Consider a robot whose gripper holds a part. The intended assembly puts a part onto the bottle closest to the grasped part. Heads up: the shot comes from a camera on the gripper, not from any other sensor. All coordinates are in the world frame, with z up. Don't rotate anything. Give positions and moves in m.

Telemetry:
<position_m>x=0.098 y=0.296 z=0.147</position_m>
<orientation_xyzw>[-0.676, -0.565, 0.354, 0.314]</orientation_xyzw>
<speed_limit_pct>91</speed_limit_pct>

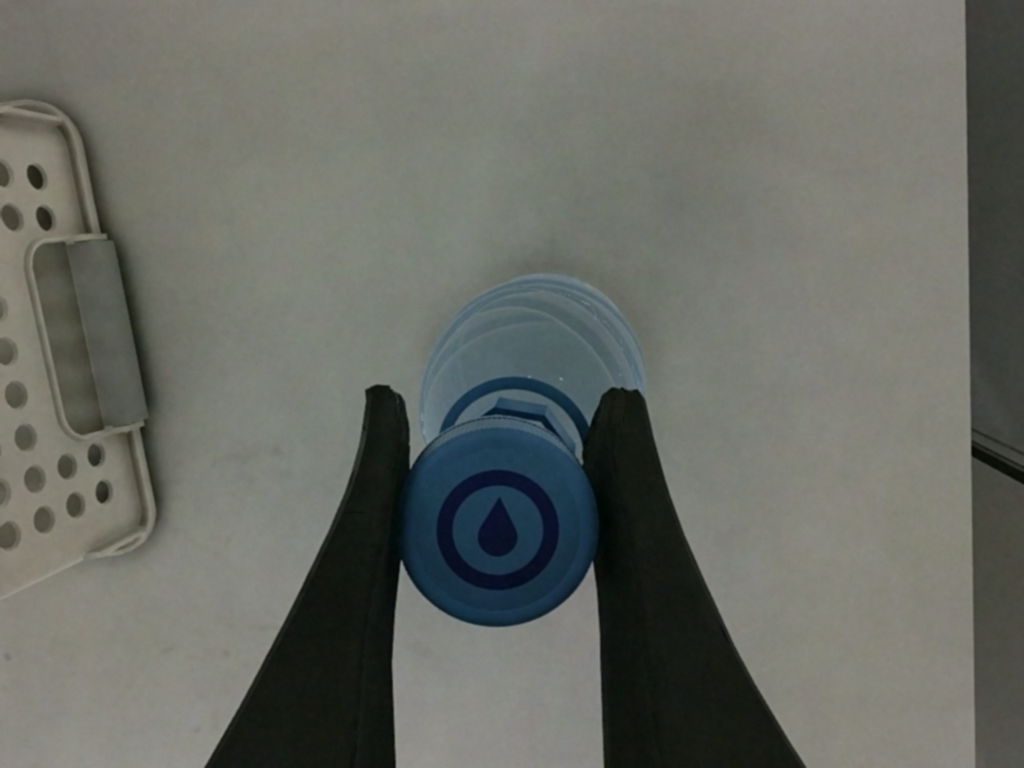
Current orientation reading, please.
[-0.676, -0.565, 0.354, 0.314]
